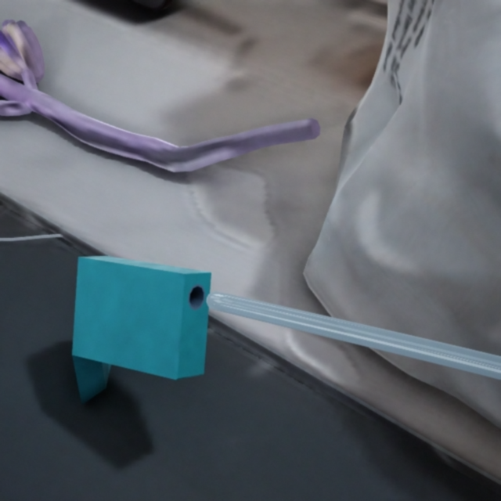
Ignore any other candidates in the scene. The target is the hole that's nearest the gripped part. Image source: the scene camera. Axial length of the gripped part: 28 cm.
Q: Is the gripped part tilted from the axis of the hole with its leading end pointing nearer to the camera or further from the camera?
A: Further
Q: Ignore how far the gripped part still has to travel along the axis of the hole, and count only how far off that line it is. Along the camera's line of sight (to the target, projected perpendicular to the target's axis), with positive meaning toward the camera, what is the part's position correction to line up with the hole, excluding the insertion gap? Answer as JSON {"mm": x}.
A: {"mm": 6.1}
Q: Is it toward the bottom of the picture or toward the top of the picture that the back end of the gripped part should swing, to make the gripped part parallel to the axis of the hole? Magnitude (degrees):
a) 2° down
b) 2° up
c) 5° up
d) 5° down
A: b
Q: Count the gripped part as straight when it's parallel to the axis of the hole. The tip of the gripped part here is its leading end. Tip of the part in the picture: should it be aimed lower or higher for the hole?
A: lower
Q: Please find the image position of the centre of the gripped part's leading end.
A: (209,299)
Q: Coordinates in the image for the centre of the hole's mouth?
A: (196,297)
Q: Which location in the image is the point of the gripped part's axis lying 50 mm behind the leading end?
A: (320,325)
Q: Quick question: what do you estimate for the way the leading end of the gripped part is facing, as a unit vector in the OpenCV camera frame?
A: [-0.77, -0.15, 0.62]
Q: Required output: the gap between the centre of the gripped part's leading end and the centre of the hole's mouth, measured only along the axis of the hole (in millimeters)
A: 1.1 mm
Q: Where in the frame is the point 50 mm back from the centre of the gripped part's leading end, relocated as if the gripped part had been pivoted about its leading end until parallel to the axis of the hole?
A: (325,319)
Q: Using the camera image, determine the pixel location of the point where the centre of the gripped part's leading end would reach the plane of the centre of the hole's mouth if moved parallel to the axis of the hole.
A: (206,298)
